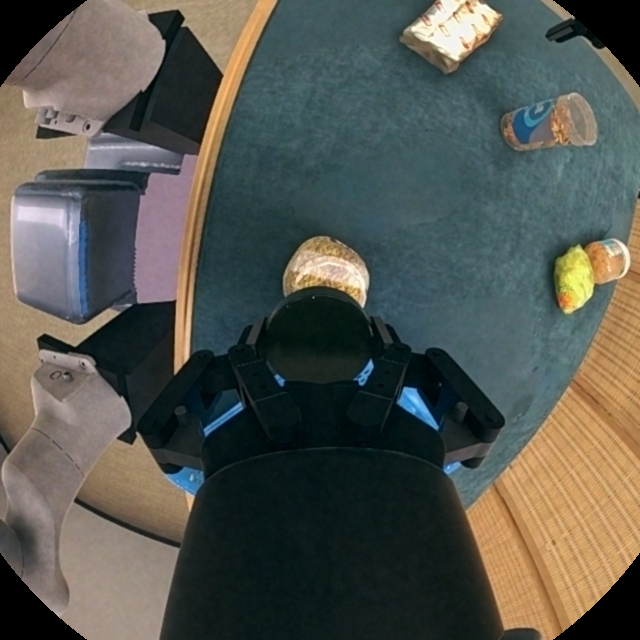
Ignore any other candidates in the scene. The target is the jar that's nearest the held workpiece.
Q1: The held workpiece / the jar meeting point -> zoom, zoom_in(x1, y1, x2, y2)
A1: zoom_in(210, 240, 410, 440)
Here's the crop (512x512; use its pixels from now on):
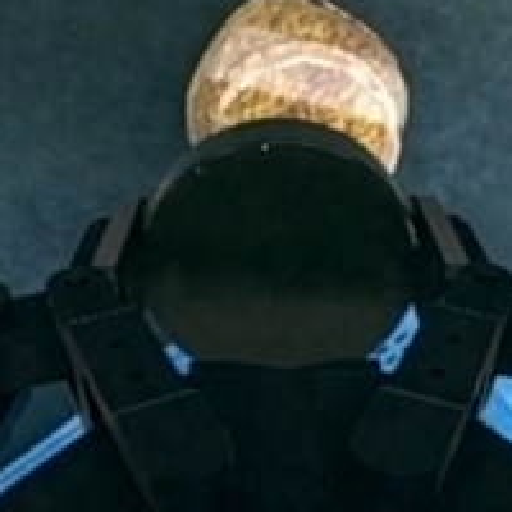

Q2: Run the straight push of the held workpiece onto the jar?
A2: Not yet. Move the held workpiece 10.5 mm right and 6.8 mm to the near side. Then push it straight on.

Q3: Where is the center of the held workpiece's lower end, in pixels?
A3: (278,240)

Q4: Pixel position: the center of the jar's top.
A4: (305,150)

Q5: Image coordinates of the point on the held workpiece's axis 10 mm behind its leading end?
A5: (279,260)

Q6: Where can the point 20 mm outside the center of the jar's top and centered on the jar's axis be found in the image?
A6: (310,174)

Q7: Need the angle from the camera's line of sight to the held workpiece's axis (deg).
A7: 27°

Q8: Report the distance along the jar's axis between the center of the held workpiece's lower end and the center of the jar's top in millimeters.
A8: 43.9 mm

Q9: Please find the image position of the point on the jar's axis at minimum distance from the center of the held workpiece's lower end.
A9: (317,210)

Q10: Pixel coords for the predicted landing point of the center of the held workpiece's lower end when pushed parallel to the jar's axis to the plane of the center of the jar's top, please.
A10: (273,176)

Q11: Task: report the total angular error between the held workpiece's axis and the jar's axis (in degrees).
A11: 1°
